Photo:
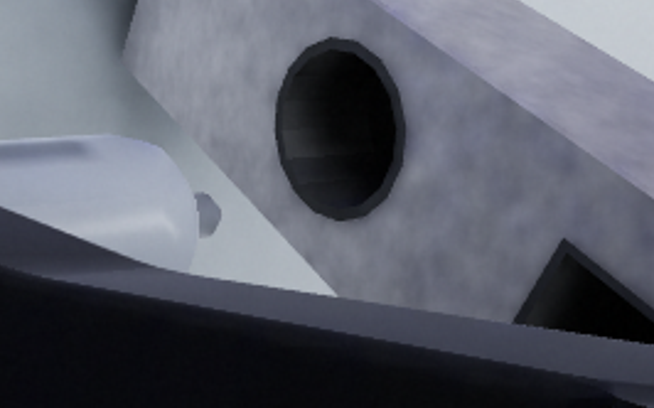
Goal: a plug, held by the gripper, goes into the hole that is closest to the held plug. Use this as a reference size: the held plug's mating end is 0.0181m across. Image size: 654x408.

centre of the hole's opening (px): [334, 129]
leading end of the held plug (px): [215, 213]
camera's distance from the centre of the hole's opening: 13.0 cm

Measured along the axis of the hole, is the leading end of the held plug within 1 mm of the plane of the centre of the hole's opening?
no
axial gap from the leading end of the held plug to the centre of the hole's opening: 22.2 mm
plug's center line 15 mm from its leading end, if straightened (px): [92, 226]
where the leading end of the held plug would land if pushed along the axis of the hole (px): [374, 197]
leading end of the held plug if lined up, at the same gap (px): [180, 139]

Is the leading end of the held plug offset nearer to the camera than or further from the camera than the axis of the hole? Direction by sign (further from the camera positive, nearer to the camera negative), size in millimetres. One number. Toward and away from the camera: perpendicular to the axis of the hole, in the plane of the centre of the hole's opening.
-5.2

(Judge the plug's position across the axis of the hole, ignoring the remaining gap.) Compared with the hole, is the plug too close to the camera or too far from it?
Too close

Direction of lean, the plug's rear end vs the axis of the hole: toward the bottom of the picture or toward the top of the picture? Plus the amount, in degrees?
0 deg
